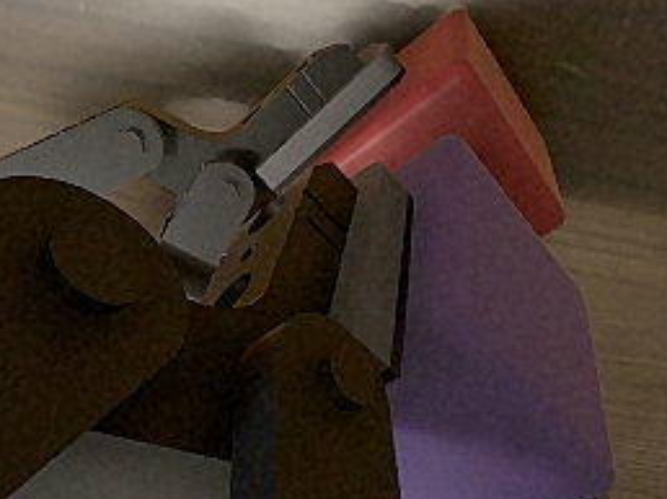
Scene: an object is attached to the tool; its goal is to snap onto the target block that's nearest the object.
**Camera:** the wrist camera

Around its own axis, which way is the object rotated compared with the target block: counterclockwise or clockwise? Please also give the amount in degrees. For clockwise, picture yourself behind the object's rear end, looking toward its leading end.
1.9° counterclockwise
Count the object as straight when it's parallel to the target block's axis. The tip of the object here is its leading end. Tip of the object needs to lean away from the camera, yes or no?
Yes
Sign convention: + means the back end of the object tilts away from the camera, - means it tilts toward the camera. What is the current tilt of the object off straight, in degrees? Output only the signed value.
+3.5
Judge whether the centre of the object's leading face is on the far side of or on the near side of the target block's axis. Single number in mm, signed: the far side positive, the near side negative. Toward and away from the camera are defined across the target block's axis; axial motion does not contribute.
2.6
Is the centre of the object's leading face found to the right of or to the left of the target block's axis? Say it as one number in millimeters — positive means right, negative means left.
-0.7
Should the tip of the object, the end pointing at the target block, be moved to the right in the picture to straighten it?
No
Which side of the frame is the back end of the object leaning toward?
Left
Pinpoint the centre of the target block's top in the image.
(436, 205)
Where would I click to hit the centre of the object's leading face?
(431, 275)
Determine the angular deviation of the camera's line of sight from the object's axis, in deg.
38.7
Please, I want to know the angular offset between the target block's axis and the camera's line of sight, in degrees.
28.4
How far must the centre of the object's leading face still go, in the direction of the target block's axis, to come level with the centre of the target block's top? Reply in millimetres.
21.5 mm
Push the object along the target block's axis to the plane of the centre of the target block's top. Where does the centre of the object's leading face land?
(433, 216)
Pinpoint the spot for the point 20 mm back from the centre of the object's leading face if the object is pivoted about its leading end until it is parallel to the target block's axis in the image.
(429, 348)
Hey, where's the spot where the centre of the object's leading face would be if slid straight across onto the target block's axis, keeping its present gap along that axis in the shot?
(435, 263)
